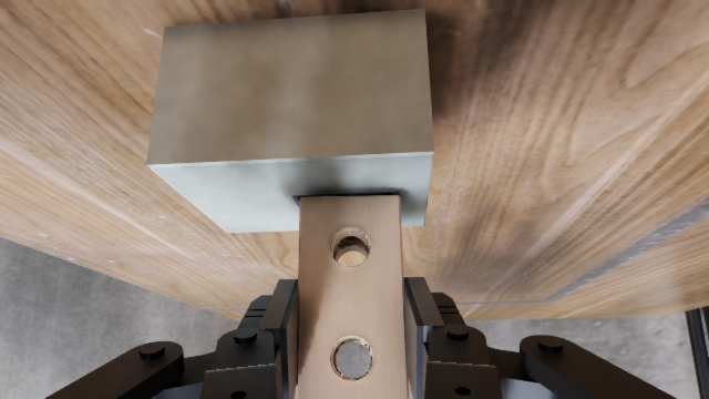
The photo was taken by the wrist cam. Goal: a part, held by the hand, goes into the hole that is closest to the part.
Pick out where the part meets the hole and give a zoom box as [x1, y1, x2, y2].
[150, 99, 450, 399]
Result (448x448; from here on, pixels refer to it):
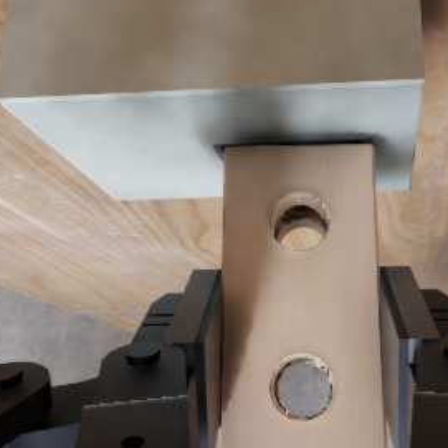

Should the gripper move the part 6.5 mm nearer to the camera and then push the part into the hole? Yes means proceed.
No. That move goes the wrong way. Turn the part 3.9° anticlockwise, as seen from its rear end. Shift the part 6.5 mm further from the camera. Then guide it straight in.

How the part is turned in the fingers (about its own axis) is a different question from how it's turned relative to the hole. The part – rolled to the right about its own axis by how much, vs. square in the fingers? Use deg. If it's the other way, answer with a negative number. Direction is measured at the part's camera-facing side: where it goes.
-1.1
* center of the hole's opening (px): [299, 166]
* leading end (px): [300, 166]
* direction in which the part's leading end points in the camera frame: [-0.01, -0.95, 0.32]
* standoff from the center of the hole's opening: 2.2 mm
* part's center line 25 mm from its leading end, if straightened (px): [301, 282]
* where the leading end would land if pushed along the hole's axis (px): [300, 156]
